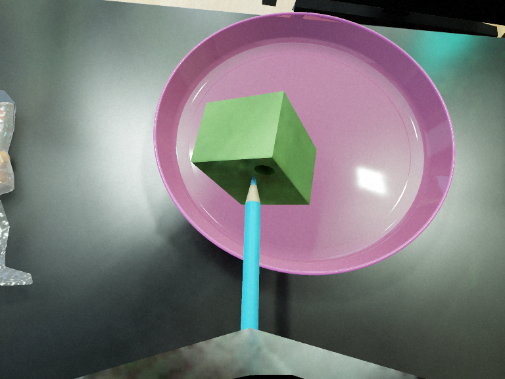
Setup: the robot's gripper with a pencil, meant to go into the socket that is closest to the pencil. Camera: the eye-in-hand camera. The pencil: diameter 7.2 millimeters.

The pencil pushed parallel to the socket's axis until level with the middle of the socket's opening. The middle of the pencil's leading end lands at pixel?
[254, 172]
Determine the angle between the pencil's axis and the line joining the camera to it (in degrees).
65
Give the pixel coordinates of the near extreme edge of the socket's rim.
[265, 165]
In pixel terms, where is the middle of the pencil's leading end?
[253, 176]
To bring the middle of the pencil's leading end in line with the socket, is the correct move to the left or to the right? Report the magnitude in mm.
5 mm right
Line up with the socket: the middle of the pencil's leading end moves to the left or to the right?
Right
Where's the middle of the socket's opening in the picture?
[264, 170]
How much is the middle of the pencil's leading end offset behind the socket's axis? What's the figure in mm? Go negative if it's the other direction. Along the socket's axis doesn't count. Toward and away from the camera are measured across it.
5
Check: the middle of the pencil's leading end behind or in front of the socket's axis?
Behind
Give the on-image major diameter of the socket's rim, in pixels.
21
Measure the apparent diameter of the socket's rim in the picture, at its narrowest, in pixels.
9
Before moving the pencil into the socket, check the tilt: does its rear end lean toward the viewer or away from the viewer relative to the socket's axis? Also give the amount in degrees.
1 degree toward
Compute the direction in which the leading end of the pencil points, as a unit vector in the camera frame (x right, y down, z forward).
[0.03, -0.92, 0.40]
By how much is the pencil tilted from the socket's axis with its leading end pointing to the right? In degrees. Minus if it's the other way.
-9
